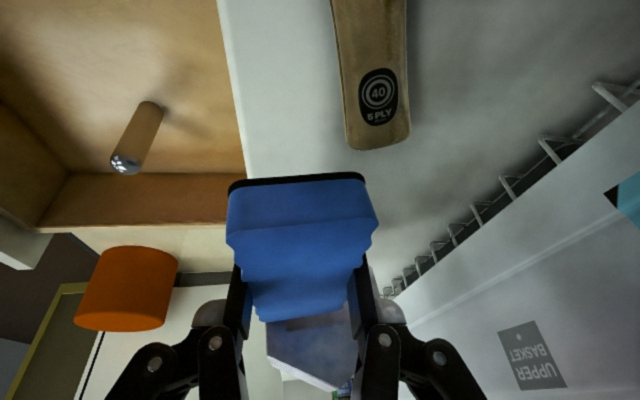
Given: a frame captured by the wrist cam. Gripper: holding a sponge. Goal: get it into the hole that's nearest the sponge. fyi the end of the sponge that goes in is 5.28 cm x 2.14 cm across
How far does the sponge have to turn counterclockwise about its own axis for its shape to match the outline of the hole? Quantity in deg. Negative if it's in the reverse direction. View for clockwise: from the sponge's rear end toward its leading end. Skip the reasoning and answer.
0
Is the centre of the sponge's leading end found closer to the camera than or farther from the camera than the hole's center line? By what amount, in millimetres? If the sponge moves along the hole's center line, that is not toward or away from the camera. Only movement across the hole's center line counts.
1 mm farther
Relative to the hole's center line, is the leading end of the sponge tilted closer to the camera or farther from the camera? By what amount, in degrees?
1° closer
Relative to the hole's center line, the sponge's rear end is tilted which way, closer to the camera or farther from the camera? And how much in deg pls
1° farther
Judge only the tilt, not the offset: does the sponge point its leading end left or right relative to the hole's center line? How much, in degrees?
1° right
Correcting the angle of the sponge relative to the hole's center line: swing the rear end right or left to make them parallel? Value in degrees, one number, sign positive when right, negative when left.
1
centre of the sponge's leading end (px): [300, 300]
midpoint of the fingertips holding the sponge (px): [301, 250]
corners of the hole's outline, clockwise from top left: [282, 295], [360, 285], [368, 318], [285, 332]
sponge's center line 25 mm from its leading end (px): [301, 285]
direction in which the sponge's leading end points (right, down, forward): [-0.06, 0.62, 0.78]
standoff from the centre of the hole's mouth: 2 mm
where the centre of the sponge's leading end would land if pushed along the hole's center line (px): [300, 300]
